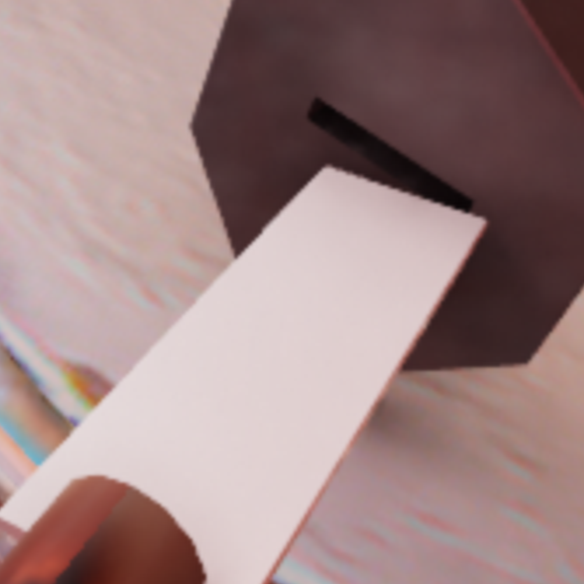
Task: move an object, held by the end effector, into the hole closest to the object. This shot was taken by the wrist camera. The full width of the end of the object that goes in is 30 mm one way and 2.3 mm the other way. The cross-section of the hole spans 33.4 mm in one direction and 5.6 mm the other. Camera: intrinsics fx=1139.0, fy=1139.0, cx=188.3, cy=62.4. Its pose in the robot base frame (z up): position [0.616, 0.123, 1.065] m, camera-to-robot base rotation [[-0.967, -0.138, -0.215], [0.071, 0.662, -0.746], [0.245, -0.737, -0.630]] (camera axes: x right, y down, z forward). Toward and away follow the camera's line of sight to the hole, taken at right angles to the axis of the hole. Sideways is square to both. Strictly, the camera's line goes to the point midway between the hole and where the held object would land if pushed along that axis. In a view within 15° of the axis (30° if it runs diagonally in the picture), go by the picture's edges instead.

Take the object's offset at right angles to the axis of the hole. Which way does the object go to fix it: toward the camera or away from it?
Toward the camera, 1.4 mm.
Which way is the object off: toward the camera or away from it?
Away from the camera, 1.4 mm.
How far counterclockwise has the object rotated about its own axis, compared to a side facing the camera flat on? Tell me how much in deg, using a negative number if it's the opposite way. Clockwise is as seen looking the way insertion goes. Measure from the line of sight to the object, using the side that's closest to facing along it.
22
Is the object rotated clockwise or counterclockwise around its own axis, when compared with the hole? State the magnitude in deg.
15 degrees counterclockwise
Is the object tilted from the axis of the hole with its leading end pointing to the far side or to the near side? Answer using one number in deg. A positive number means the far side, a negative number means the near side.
7
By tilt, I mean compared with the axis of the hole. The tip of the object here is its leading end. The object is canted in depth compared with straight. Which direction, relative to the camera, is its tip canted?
Away from the camera
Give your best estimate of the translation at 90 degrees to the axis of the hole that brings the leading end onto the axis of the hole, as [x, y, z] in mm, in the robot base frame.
[4.6, -4.0, 2.7]
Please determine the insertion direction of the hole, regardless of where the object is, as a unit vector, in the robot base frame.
[-0.66, -0.75, 0.00]
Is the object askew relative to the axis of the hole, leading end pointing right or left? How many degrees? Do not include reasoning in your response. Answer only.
3 degrees left
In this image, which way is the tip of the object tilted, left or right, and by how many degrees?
Left, 3 degrees
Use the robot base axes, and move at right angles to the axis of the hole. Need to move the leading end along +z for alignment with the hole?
yes
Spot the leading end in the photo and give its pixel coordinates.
[402, 196]
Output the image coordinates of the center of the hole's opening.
[387, 158]
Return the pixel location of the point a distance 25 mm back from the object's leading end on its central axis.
[348, 268]
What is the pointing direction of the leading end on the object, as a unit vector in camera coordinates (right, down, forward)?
[0.49, -0.36, 0.79]
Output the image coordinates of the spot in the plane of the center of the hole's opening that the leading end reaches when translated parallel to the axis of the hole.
[410, 188]
